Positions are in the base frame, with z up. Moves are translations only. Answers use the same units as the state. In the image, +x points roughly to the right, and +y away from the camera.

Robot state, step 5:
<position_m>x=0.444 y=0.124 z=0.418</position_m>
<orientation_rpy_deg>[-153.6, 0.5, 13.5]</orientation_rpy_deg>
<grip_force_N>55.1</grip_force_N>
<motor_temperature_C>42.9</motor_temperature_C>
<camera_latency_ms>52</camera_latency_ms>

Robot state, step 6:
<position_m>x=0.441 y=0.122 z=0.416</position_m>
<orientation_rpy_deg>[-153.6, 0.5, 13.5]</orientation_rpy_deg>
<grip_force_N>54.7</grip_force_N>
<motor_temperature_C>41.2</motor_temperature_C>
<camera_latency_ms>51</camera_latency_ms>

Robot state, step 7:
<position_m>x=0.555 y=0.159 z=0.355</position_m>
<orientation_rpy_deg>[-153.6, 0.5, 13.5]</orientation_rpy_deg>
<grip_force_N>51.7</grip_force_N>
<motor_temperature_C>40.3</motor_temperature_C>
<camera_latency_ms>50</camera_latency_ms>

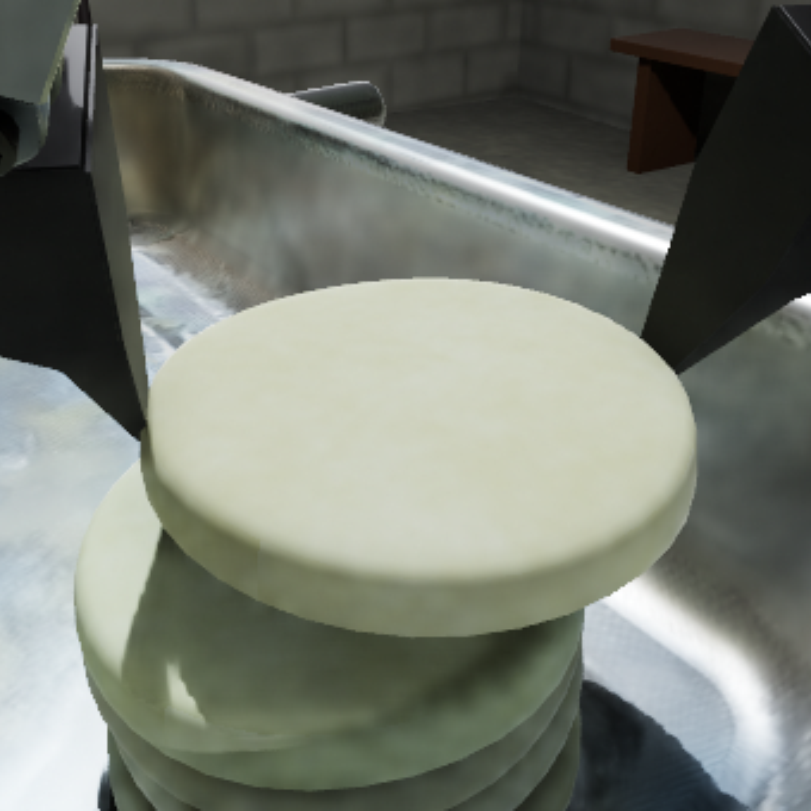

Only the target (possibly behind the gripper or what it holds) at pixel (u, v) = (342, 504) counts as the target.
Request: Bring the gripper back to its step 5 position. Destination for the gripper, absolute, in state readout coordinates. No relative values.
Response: x=0.444 y=0.124 z=0.418
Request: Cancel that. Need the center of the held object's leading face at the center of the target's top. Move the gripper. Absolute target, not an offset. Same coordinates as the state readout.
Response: x=0.544 y=0.157 z=0.344
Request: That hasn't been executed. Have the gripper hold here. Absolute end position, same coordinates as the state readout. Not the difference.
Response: x=0.555 y=0.159 z=0.355
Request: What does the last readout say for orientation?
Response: [-153.6, 0.5, 13.5]
